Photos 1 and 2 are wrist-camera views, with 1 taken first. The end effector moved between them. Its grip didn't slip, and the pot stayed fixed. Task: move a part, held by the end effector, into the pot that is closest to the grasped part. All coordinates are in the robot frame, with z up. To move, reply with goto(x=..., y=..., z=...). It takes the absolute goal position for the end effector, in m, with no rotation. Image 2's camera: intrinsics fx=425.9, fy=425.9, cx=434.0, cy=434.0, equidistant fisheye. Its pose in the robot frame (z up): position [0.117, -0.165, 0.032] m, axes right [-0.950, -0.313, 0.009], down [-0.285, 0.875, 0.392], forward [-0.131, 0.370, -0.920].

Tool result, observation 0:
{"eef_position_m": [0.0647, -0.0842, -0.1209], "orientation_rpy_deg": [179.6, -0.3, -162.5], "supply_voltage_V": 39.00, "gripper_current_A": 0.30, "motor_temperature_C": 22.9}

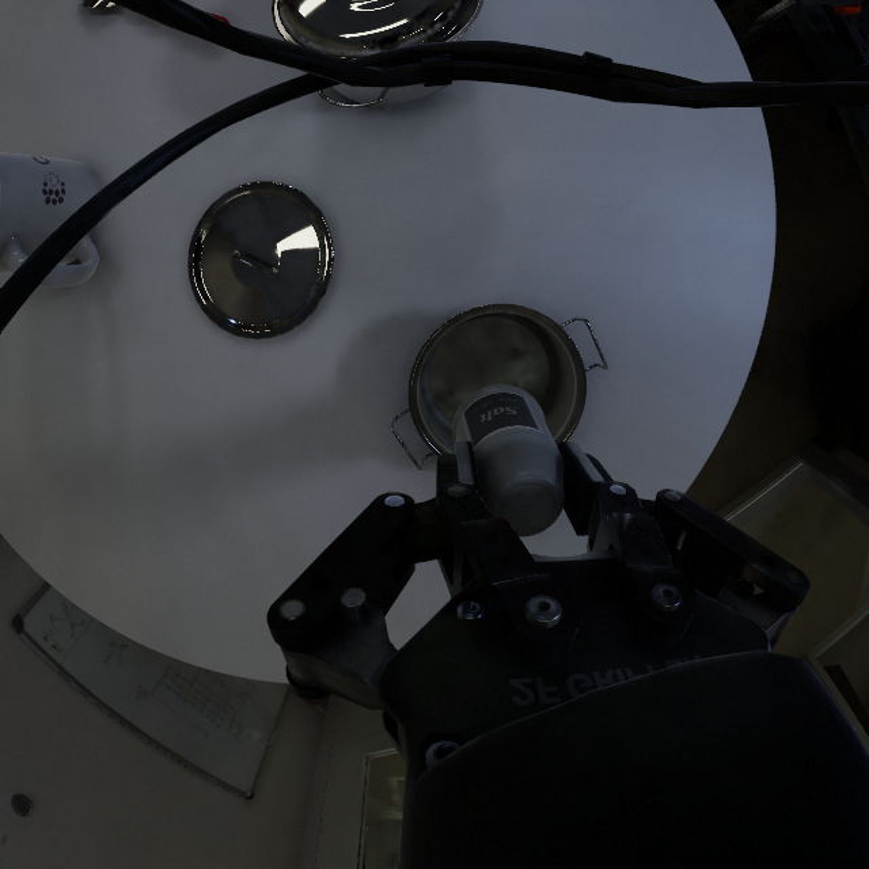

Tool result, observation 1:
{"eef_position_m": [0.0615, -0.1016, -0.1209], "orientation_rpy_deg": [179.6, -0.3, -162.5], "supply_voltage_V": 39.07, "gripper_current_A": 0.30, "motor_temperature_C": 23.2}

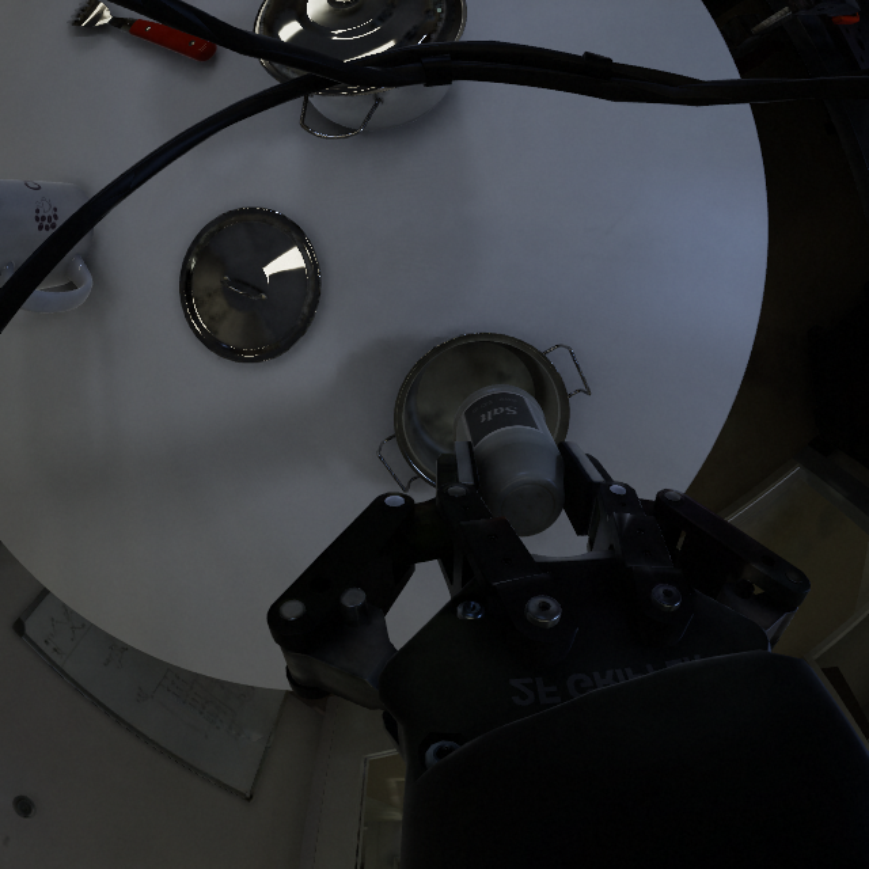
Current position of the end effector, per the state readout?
[0.0615, -0.1016, -0.1209]

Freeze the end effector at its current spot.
goto(x=0.0615, y=-0.1016, z=-0.1209)

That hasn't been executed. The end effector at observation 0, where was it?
[0.0647, -0.0842, -0.1209]

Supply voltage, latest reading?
39.07 V
